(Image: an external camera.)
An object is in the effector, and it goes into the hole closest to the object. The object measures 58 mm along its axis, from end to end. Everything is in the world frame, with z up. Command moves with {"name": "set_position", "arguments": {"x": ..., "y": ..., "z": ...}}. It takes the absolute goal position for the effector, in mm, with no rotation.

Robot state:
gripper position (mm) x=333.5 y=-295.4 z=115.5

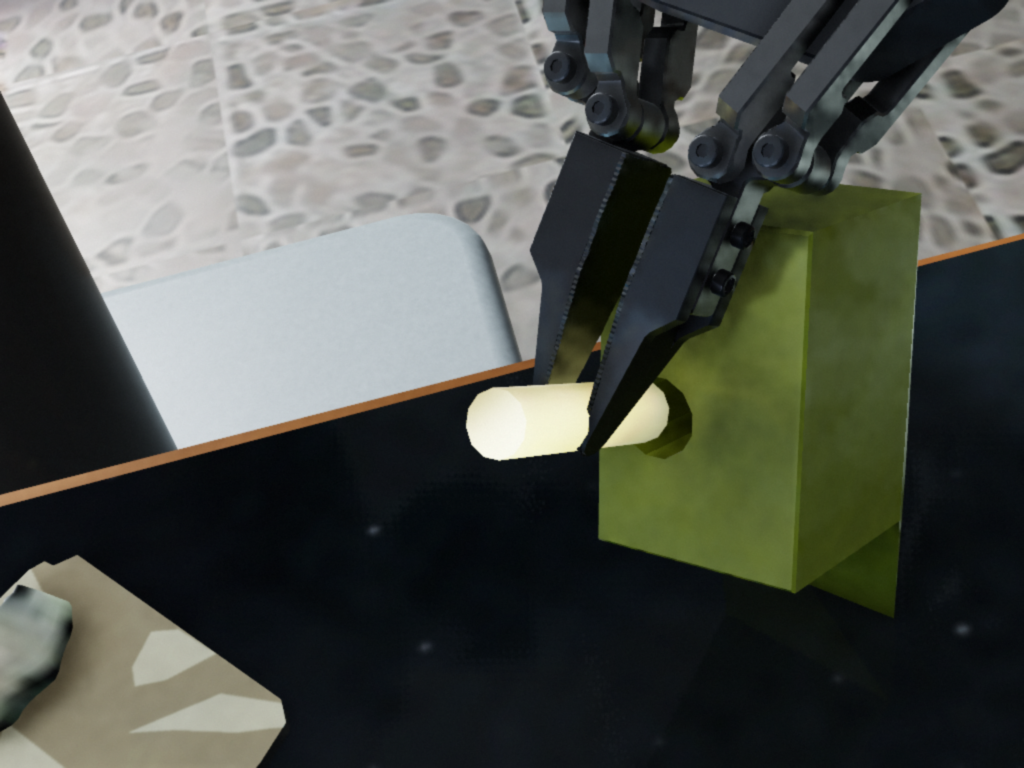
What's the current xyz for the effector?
x=333.5 y=-295.4 z=115.5
